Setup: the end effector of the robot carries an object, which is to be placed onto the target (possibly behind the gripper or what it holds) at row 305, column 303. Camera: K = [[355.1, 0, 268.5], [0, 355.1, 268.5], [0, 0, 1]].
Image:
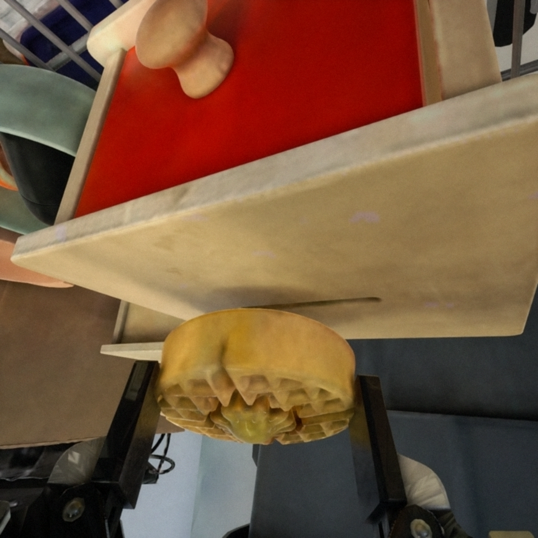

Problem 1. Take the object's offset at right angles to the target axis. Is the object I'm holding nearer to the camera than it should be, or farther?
It's farther than it should be.

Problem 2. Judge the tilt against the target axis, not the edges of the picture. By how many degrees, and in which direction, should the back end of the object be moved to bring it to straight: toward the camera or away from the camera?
21°, away from the camera

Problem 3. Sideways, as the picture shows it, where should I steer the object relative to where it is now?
Further right

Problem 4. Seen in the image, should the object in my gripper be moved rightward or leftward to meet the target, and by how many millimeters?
Rightward, 16.3 mm

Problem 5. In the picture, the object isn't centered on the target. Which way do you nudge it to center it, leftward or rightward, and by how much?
Rightward, 16.3 mm
